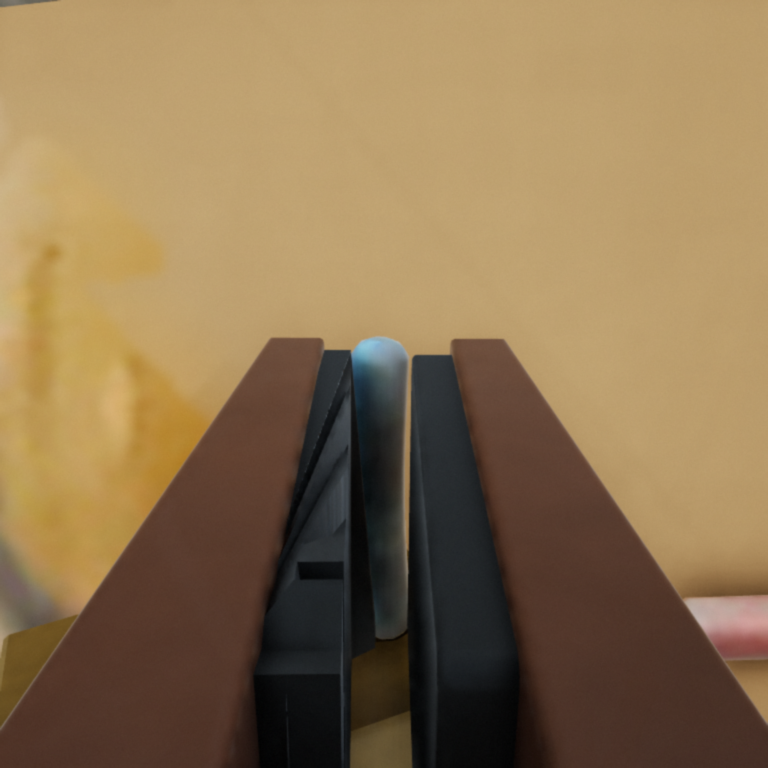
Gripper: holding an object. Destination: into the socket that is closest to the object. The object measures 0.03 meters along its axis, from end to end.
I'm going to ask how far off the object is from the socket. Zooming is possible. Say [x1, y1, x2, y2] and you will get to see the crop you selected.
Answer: [140, 298, 610, 768]
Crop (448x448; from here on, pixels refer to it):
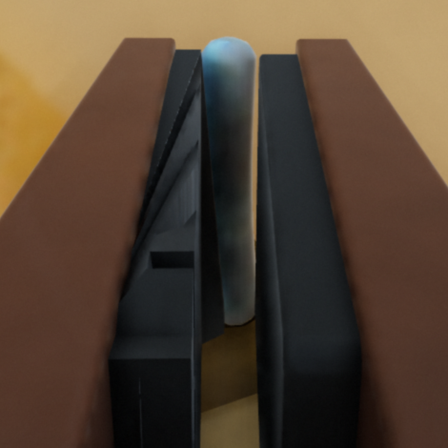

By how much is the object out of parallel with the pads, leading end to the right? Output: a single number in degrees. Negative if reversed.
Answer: 1

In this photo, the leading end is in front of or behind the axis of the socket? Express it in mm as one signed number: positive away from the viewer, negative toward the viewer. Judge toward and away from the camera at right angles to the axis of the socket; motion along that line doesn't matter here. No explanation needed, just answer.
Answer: -3

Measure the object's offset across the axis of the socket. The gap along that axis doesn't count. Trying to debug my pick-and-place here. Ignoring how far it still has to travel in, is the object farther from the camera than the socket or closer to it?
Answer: Closer

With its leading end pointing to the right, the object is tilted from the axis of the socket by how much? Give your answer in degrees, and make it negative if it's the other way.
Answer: -6

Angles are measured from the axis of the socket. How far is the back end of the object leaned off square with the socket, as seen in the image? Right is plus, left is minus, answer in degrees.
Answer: 6°

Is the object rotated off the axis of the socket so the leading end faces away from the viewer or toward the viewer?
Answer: away

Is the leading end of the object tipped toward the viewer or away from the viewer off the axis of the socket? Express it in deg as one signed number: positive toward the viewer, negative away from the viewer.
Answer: -2
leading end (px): (235, 316)
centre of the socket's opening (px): (235, 308)
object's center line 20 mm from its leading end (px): (230, 145)
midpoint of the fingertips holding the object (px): (234, 188)
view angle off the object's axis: 47°
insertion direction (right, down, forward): [0.13, 0.90, 0.42]
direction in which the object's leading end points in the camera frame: [0.02, 0.90, 0.44]
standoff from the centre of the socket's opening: 2 mm
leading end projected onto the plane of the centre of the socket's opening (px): (237, 327)
